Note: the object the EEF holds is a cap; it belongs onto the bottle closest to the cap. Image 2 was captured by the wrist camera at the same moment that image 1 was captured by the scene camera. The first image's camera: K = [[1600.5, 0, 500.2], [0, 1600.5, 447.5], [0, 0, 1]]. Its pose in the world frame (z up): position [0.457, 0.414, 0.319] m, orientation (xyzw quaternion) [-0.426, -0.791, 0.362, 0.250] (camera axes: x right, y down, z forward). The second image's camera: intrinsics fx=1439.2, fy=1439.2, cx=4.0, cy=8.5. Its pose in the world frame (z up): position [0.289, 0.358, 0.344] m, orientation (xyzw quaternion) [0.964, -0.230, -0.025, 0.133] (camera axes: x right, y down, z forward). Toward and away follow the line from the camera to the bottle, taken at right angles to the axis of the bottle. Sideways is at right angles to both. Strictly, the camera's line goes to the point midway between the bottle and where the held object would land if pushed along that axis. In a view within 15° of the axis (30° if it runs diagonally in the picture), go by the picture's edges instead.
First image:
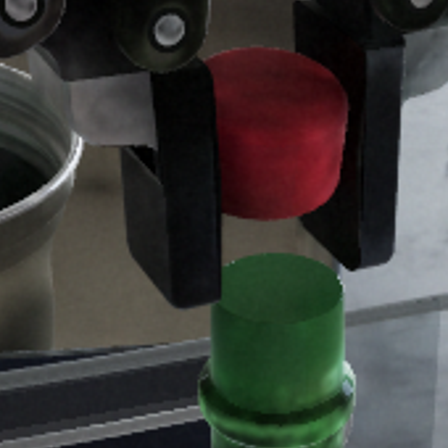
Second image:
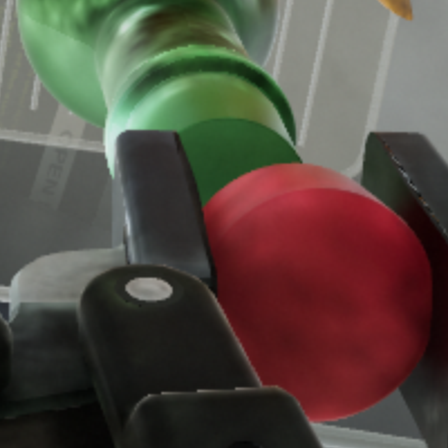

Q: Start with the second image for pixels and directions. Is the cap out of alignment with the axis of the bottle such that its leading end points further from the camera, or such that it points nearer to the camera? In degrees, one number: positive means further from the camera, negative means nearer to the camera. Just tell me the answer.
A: 9
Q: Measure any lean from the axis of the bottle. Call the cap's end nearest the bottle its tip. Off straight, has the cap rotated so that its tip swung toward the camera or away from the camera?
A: Away from the camera
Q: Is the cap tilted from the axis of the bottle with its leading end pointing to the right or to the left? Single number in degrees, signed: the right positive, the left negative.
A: -5
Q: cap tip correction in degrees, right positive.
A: 5
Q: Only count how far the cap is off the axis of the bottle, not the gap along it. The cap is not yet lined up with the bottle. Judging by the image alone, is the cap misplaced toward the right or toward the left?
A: Toward the right
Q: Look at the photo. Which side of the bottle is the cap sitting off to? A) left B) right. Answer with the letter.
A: B
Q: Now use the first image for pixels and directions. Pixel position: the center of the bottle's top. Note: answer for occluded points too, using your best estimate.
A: (277, 286)
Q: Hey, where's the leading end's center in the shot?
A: (259, 169)
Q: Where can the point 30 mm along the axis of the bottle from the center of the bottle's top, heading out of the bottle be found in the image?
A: (277, 114)
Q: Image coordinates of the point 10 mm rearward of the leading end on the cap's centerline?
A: (262, 114)
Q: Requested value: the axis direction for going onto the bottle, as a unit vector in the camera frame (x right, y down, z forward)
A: [-0.09, 0.79, 0.61]
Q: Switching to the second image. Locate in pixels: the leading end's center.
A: (289, 271)
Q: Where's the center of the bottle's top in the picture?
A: (224, 198)
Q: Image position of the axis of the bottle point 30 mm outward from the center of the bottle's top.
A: (270, 313)
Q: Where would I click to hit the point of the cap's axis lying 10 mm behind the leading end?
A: (311, 298)
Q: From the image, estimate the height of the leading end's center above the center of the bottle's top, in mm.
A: 22
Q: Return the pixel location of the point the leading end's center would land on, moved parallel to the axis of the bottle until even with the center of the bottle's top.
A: (252, 191)
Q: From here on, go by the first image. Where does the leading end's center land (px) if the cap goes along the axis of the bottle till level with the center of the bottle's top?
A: (260, 294)
